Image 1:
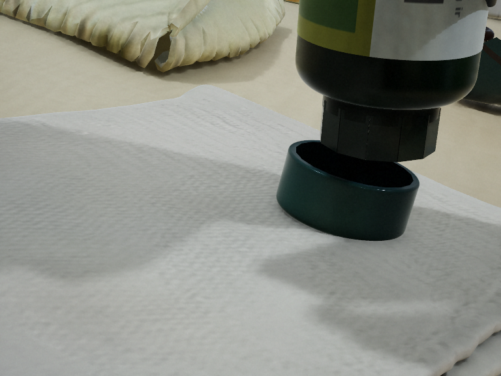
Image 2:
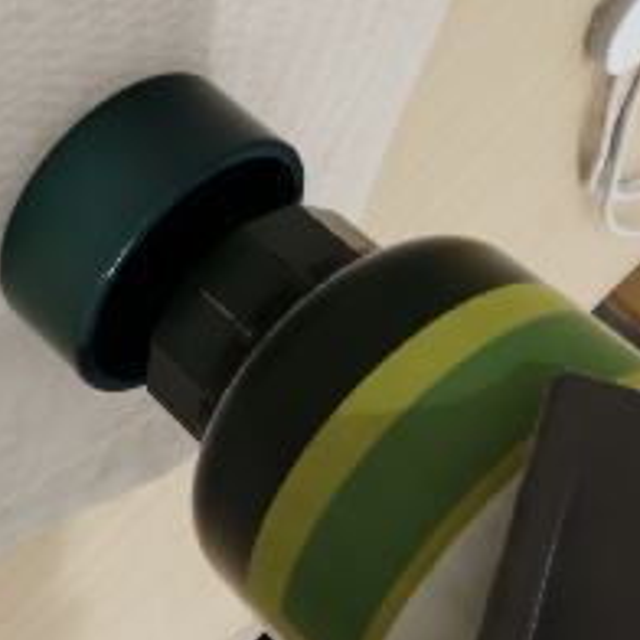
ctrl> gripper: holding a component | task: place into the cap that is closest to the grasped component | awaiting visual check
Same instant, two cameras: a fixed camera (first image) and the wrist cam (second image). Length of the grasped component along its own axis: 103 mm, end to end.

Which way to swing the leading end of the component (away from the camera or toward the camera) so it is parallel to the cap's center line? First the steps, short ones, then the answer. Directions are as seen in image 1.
Leading end at [376, 142]
30 mm back along its center line: [388, 38]
If it were straight, that would be at [406, 40]
The difference has a component of 1.0 px toward the camera
At about 0.56 px/mm, that's 1.0 / 0.56 = 1.8 mm
Its back end leans asin(1.8 / 30) = 3° that way, so its leading end points away from the camera
Final answer: Toward
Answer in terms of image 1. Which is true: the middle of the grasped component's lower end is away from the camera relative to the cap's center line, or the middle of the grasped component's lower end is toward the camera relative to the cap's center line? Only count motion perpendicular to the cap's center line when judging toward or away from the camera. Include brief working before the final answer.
Image 1: leading end at [376, 142], cap at [354, 164]
Image 2: leading end at [252, 316], cap at [197, 272]
Let g be the gap along the axis, d the offset away from image 1's camera, and s the offset to the right in image 1
s ≈ 4.3 mm
In image 1 it looks 7.8 mm out along the axis: 0.96 g + 0.28 d = 7.8
In image 2 it looks -0.5 mm across the axis (down is positive): -0.95 d + 0.3 s = -0.5
Solving: g = 7.6 mm, d = 1.9 mm
Final answer: Away
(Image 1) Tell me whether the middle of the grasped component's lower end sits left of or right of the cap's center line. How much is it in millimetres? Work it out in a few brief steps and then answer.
Leading end at [376, 142], cap at [354, 164]
Gap along the axis ≈ 7.6 mm
Pushed straight in, it lands at [369, 166]
Its miss has a component of 15.2 px right
Scale that way ≈ 3.51 px/mm
Offset = 15.2 / 3.51 = 4.3 mm
Final answer: Right, 4.3 mm
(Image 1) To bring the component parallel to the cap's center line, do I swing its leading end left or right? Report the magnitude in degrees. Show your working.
Leading end at [376, 142]
30 mm back along its center line: [388, 38]
If it were straight, that would be at [406, 40]
The difference has a component of 18.1 px left
At about 3.67 px/mm, that's 18.1 / 3.67 = 4.9 mm
Its back end leans asin(4.9 / 30) = 9° that way, so its leading end points right
Final answer: Left, 9°
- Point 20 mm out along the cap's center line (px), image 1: [373, 98]
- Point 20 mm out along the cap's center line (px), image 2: [311, 373]
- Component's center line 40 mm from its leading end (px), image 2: [482, 523]
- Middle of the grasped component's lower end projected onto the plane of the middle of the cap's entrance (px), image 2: [211, 279]
